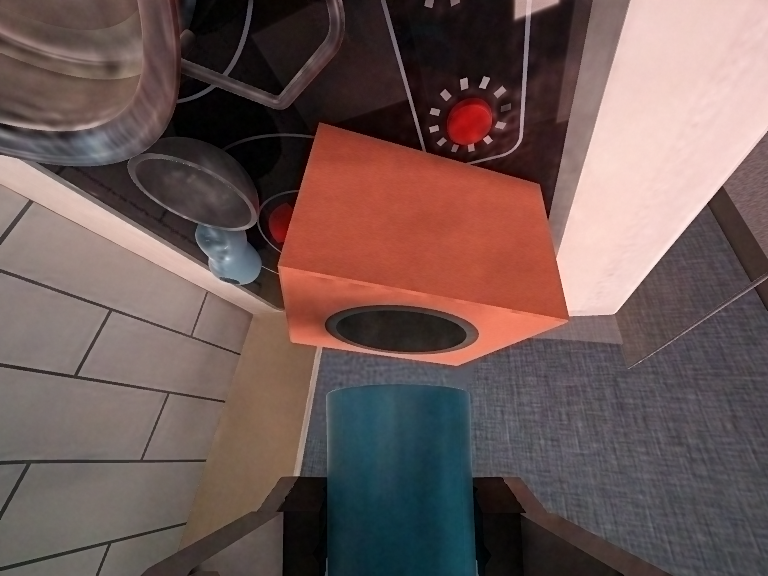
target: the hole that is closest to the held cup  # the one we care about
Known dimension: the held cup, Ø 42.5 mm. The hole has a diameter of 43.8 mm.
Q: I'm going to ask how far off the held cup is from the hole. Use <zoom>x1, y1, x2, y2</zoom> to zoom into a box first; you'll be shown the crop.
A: <zoom>180, 206, 550, 576</zoom>
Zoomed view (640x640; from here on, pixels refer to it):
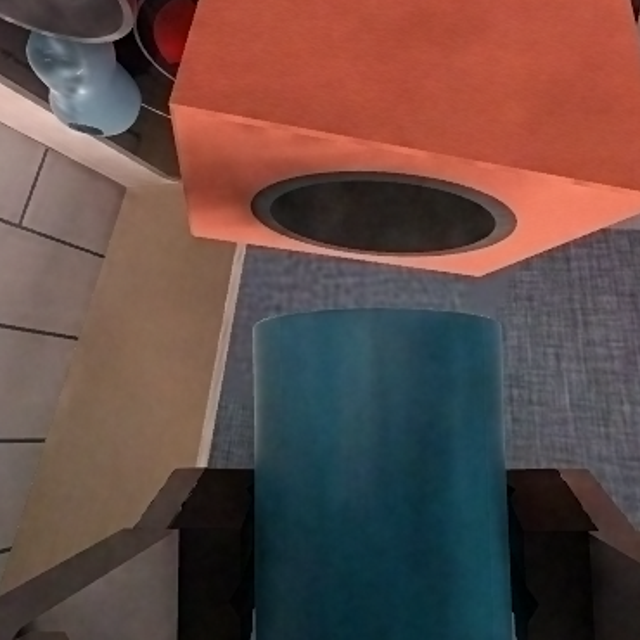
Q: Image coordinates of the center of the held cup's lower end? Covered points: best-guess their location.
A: (376, 328)
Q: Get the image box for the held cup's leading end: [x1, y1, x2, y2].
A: [253, 307, 500, 341]
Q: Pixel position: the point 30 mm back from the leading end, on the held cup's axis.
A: (380, 544)
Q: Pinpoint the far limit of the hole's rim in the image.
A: (379, 251)
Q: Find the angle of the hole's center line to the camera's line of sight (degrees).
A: 72°
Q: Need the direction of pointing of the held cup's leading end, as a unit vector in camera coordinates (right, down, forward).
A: [0.00, -0.88, 0.47]
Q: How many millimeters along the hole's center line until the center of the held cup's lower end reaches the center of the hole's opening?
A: 19.8 mm
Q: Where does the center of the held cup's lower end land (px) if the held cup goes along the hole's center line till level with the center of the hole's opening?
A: (382, 219)
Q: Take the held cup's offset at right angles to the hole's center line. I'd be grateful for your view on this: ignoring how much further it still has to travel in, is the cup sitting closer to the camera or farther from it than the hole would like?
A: closer
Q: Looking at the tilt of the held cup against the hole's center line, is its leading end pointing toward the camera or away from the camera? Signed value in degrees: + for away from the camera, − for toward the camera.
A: 1
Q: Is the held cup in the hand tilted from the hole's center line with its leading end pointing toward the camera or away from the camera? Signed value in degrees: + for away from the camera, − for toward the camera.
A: 1
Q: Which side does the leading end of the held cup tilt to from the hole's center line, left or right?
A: Left
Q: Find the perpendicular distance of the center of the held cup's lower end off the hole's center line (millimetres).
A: 2.5 mm
